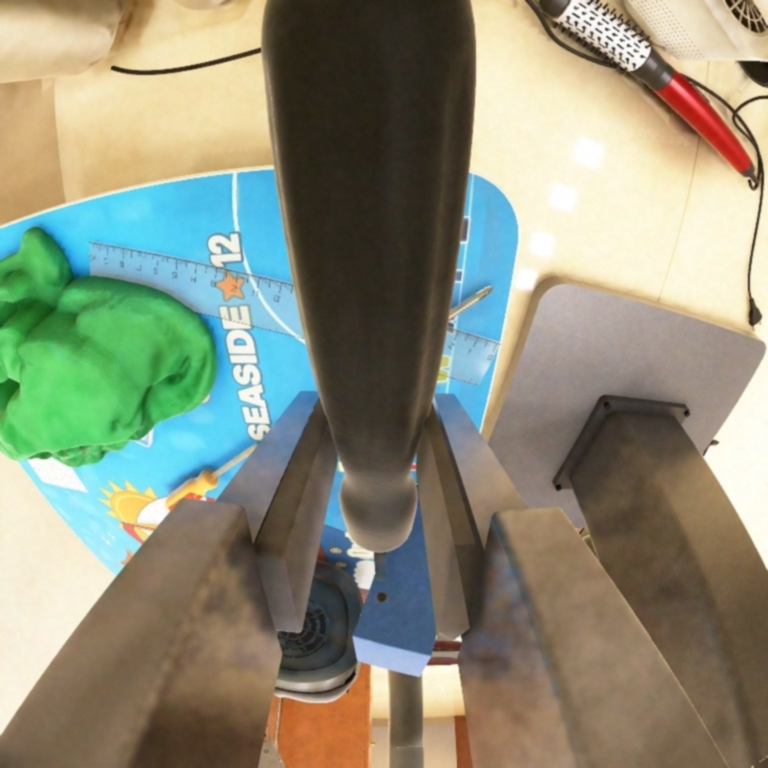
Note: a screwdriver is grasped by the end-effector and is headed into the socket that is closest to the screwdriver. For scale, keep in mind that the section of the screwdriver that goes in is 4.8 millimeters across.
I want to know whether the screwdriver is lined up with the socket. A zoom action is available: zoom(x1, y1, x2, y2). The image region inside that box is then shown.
zoom(330, 520, 430, 620)
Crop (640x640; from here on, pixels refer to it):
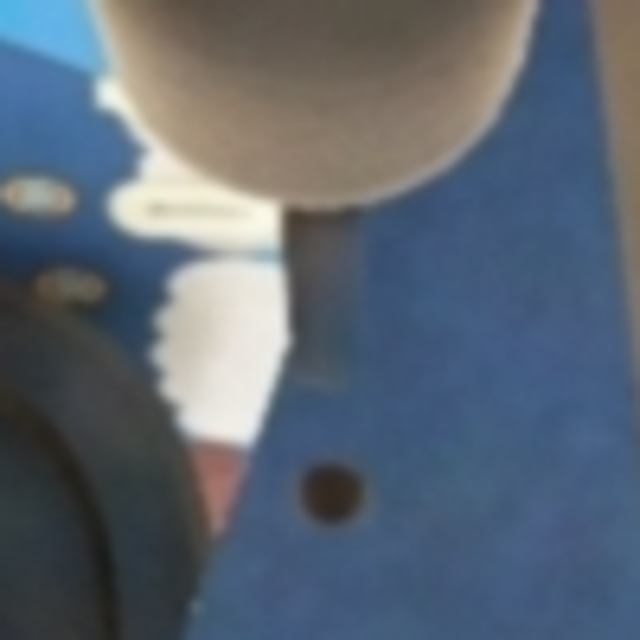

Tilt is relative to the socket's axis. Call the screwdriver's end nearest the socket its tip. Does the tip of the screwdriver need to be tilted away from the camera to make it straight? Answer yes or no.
no

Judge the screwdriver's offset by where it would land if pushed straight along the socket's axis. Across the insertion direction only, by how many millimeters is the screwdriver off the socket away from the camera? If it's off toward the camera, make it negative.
-1.6 mm

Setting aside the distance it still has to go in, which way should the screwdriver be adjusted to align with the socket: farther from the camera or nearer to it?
Farther

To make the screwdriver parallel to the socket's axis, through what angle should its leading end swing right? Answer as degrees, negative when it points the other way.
-0.6

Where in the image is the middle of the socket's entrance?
[332, 493]

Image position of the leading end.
[328, 384]

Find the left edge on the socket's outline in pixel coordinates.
[297, 492]

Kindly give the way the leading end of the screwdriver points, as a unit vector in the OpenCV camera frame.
[0.00, 0.66, 0.75]

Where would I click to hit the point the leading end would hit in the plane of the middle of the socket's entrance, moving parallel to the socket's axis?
[324, 511]

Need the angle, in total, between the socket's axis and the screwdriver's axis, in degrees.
12.2°
